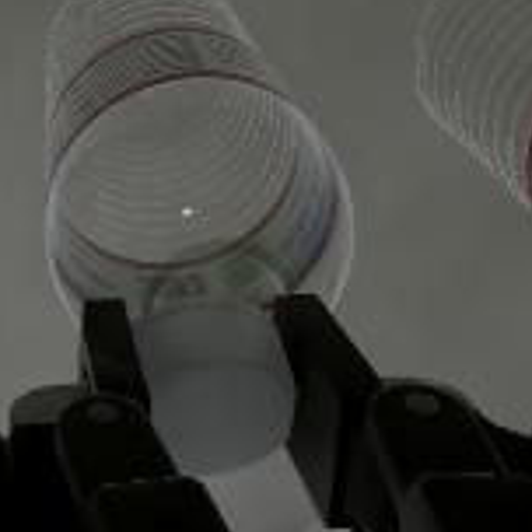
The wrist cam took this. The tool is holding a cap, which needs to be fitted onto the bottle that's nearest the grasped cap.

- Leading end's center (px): (196, 359)
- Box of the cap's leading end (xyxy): [112, 294, 281, 417]
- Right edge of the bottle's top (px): (301, 292)
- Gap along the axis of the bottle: 16.3 mm
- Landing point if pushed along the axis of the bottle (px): (183, 311)
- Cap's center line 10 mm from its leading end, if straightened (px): (204, 393)
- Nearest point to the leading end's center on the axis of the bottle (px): (235, 363)
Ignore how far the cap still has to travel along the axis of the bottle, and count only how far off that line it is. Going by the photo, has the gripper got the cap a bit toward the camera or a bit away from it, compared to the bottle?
A bit toward the camera, 2.8 mm.
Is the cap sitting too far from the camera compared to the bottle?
No
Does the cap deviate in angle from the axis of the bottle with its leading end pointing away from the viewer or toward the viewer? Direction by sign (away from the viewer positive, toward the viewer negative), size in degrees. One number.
-10
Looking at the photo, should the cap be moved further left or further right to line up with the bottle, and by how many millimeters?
Further right, 6.0 mm
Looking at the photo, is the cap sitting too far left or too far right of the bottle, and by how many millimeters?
Too far left, 6.0 mm
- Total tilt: 10°
